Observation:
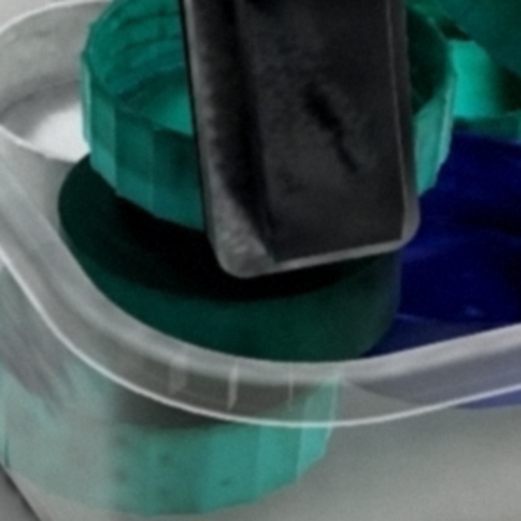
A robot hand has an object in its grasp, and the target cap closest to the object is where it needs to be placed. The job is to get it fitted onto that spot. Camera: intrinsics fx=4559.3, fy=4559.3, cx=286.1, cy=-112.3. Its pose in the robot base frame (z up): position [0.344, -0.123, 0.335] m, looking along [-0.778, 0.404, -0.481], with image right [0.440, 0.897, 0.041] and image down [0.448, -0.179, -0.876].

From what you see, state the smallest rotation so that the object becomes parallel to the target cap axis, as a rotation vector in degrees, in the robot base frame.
[1, 1, 0]
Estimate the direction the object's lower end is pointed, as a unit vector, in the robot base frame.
[0.01, -0.01, -1.00]
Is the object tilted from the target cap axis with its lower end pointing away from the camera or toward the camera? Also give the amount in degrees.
0.7 degrees toward
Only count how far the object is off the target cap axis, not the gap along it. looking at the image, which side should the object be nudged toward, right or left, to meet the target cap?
left
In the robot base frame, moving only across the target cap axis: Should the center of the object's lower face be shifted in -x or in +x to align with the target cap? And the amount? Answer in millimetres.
2.9 mm +x
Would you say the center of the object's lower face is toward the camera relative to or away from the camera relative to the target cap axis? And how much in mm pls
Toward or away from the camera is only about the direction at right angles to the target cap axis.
5.1 mm away
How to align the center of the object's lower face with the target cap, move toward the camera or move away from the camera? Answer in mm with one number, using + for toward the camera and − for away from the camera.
+5.1
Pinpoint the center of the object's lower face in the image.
(265, 149)
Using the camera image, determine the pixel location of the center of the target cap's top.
(230, 204)
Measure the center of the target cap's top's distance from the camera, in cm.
49.7 cm
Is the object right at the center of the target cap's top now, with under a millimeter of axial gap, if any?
no
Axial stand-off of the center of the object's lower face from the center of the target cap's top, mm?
4.1 mm
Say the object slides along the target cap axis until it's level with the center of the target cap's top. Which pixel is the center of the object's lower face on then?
(263, 180)
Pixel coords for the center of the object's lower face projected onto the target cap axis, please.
(231, 172)
